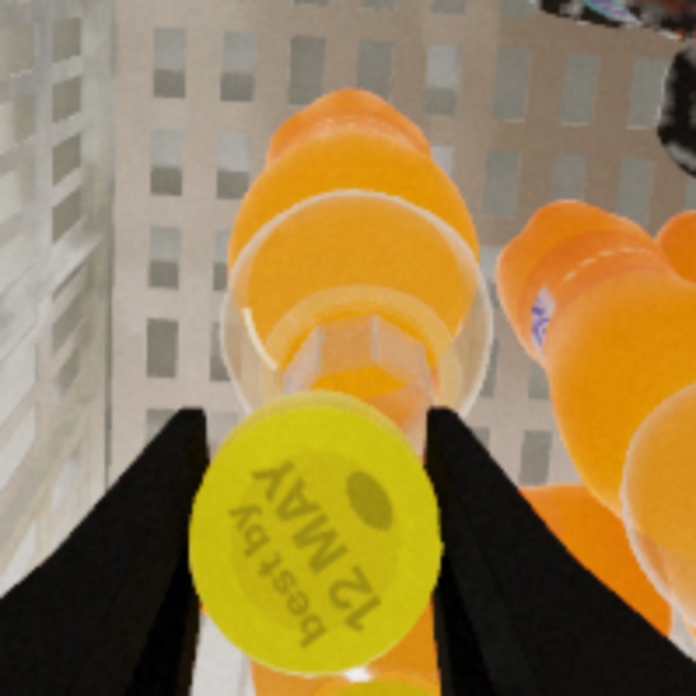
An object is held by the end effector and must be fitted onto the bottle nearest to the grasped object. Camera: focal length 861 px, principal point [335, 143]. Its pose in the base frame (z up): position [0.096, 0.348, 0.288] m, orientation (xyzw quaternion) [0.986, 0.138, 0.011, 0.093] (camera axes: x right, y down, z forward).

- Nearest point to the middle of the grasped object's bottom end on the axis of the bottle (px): [363, 466]
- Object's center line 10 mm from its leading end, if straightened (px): [313, 551]
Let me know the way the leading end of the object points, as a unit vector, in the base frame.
[0.08, -0.35, -0.93]
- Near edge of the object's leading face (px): [315, 389]
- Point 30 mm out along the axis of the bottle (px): [369, 585]
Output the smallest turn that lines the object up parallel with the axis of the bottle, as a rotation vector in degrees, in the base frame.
[21, 4, 0]
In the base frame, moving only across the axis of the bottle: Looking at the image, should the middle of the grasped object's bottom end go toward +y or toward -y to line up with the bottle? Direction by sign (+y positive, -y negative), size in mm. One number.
6.4
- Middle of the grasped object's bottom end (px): [316, 500]
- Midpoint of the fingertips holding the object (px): [316, 446]
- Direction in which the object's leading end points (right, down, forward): [-0.02, 0.18, 0.98]
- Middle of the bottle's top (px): [361, 433]
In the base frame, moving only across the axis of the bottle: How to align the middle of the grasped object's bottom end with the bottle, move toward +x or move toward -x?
+x
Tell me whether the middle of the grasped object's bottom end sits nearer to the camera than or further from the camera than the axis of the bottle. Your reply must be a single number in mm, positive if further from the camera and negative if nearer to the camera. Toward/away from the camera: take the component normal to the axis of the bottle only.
4.9
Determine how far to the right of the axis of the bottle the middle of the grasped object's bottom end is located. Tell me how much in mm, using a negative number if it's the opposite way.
-6.1
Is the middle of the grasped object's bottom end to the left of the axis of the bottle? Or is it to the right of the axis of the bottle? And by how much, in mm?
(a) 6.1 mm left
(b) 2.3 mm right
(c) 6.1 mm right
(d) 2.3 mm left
a
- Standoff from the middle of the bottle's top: 8.1 mm
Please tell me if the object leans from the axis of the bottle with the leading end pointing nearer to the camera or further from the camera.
Further
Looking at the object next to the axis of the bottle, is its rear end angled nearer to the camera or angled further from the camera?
Nearer
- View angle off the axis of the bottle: 29 deg
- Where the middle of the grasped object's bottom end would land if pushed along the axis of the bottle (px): [317, 466]
